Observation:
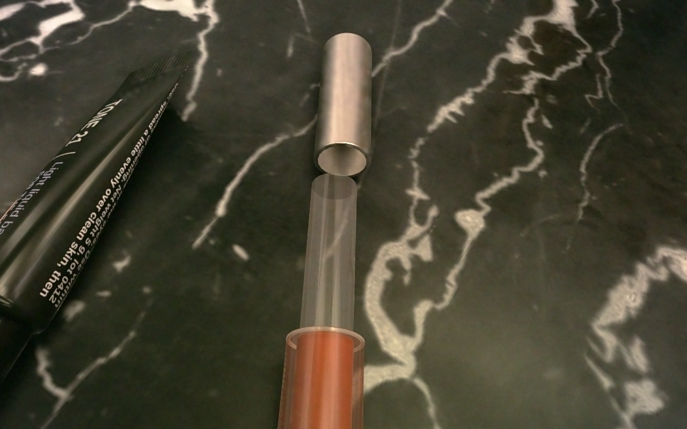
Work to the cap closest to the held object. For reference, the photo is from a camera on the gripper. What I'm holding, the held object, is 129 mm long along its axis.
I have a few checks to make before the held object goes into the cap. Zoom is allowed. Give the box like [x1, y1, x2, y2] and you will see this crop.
[210, 80, 460, 330]
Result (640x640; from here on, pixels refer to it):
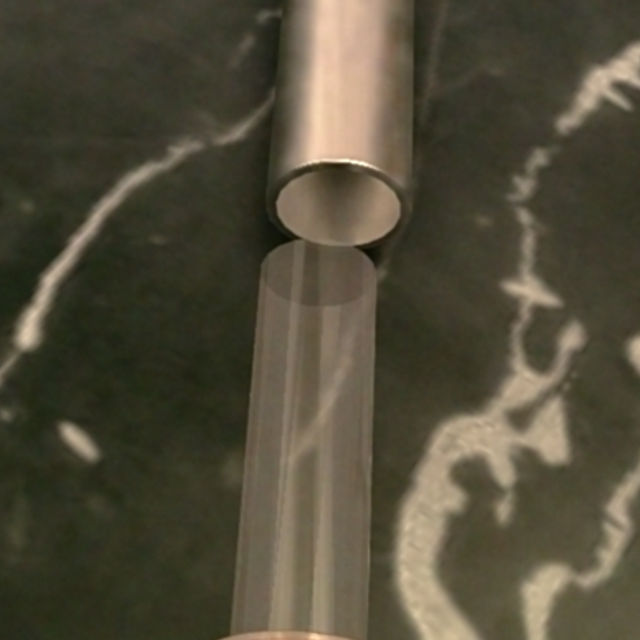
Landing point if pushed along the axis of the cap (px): x=323, y=195
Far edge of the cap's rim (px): x=336, y=246
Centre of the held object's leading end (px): x=318, y=273
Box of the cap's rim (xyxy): [276, 169, 400, 245]
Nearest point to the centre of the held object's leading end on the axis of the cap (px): x=334, y=286
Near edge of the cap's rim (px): x=341, y=168

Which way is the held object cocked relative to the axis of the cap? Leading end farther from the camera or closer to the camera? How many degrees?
0.9° farther
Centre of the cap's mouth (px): x=338, y=209

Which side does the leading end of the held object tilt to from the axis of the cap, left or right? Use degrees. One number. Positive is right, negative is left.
0.0

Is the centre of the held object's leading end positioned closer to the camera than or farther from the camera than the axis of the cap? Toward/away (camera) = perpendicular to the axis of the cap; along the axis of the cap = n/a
Closer
